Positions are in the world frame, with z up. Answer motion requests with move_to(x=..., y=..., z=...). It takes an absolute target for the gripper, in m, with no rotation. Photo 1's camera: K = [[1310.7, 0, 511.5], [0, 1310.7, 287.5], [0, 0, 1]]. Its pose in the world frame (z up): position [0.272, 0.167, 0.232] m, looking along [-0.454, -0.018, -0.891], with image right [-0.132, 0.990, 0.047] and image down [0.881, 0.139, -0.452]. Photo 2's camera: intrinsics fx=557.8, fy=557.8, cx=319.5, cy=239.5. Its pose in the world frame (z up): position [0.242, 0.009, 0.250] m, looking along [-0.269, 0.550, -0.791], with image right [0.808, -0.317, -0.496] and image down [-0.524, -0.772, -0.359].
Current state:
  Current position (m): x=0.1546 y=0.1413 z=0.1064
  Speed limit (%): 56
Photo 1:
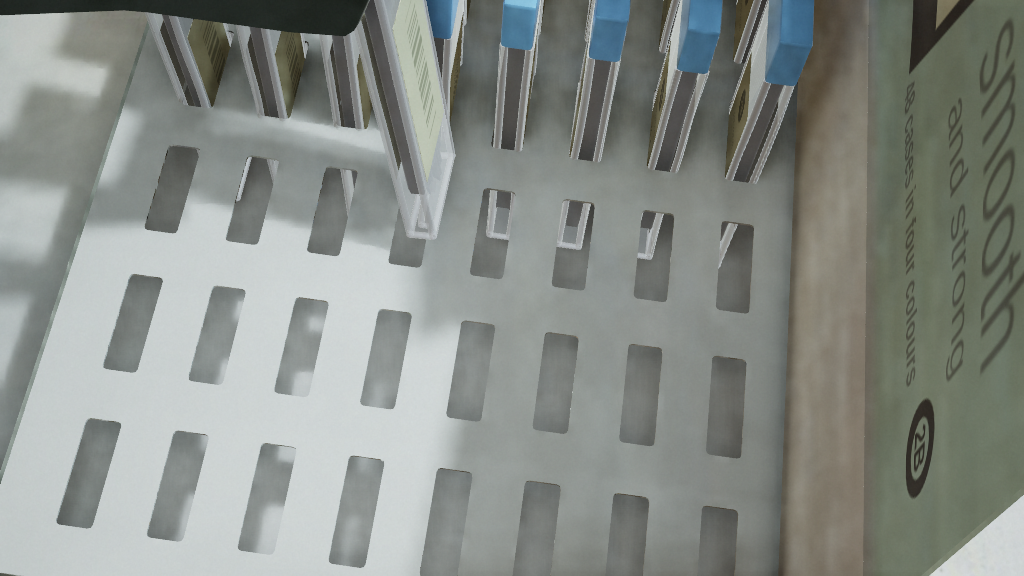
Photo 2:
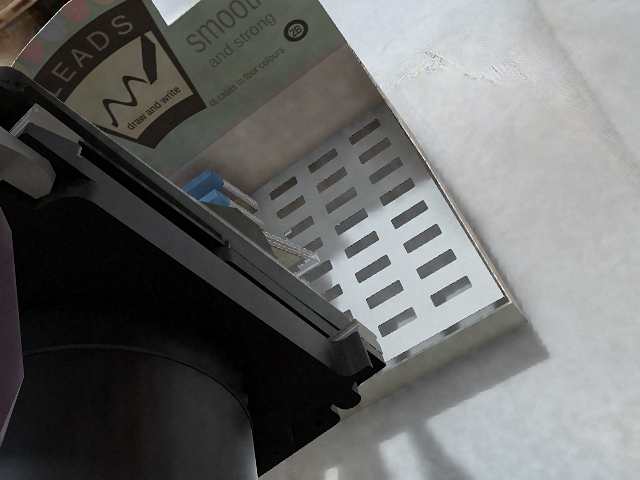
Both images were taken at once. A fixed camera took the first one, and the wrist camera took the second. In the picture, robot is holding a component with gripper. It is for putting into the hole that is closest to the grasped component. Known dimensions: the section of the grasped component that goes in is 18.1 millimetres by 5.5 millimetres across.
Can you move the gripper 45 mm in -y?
move_to(x=0.1546, y=0.0963, z=0.1064)

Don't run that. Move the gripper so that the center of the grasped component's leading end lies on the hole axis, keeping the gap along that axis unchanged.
move_to(x=0.1571, y=0.1383, z=0.1064)

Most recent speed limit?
56%
